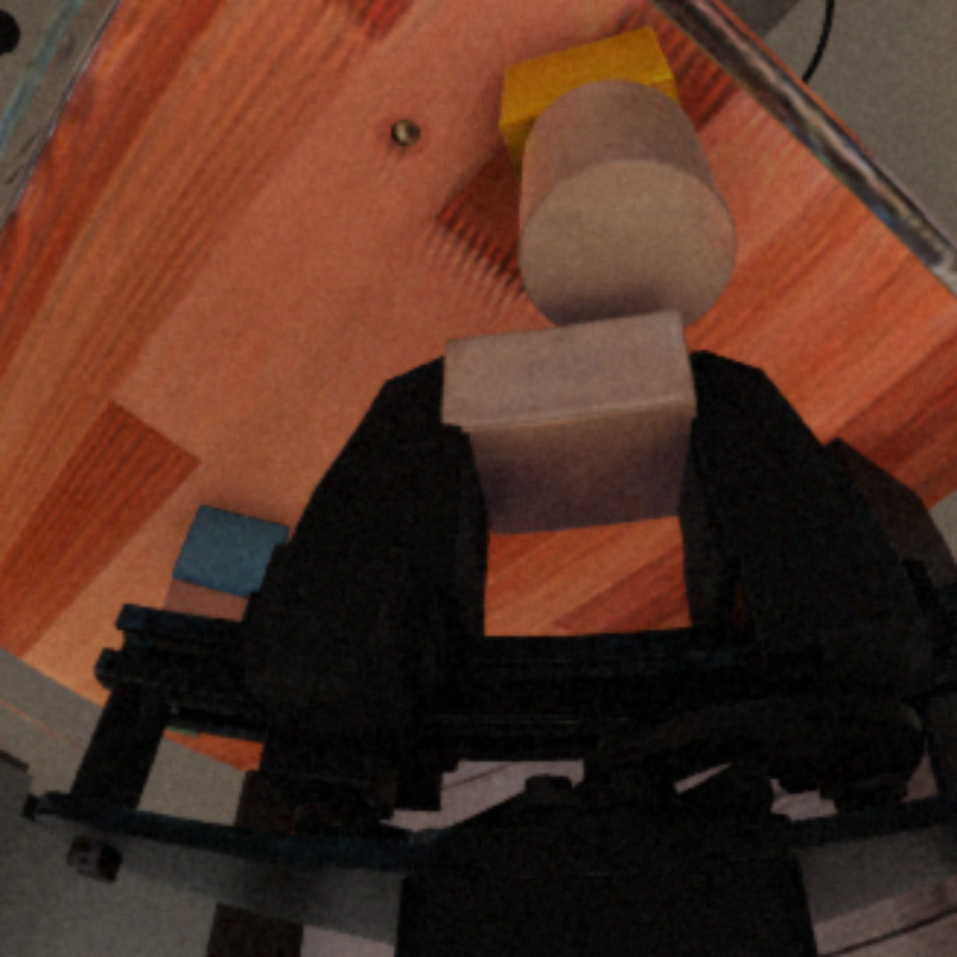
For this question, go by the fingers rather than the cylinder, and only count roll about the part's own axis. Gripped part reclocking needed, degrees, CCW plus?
-6°

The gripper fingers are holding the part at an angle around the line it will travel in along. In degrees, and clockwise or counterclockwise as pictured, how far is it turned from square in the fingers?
6 degrees, counterclockwise

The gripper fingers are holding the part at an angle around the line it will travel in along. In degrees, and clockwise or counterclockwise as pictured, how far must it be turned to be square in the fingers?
6 degrees, clockwise

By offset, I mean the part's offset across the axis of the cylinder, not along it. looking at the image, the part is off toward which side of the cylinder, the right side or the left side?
the left side

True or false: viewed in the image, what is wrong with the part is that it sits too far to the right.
False

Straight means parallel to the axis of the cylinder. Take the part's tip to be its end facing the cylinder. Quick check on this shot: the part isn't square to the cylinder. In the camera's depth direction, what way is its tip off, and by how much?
Toward the camera, 12°

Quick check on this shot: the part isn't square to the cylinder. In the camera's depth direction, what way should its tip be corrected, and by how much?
Away from the camera, 12°

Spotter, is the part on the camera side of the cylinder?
No
